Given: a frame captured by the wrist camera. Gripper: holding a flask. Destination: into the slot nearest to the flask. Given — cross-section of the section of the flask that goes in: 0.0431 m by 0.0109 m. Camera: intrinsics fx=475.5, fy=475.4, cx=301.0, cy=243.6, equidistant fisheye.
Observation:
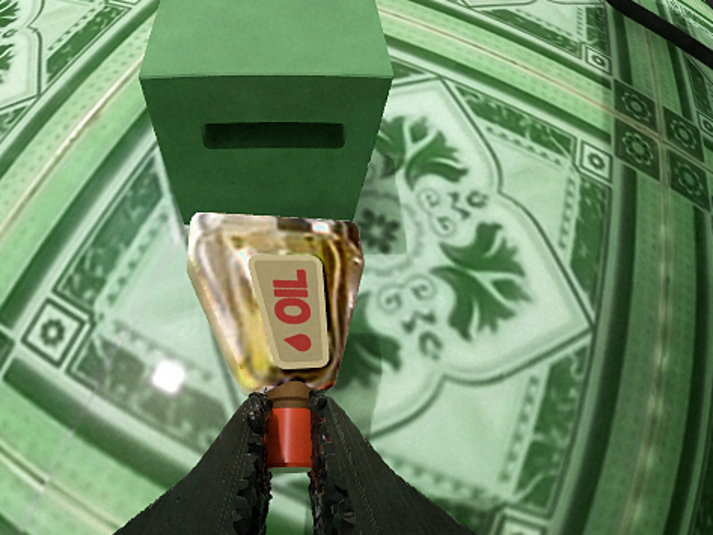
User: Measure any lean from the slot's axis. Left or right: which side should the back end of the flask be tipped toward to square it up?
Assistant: Left
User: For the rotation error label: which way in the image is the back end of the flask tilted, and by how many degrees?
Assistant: Right, 4°
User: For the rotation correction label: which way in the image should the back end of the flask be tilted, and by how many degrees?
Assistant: Left, 4°
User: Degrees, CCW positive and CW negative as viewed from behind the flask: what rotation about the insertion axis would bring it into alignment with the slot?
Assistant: 11°
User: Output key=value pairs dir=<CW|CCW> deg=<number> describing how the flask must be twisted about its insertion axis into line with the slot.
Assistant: dir=CCW deg=11
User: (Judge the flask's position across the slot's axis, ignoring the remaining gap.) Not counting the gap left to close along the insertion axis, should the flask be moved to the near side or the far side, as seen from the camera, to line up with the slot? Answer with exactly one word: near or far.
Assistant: far
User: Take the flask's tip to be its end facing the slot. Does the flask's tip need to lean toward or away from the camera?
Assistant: It needs to lean toward the camera.
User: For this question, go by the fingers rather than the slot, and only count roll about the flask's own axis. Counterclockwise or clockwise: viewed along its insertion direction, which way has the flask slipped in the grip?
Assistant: It has slipped clockwise in the grip.
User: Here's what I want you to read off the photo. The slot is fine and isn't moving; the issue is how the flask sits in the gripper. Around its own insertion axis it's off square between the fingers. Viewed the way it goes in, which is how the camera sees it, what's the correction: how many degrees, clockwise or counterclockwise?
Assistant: 12 degrees counterclockwise
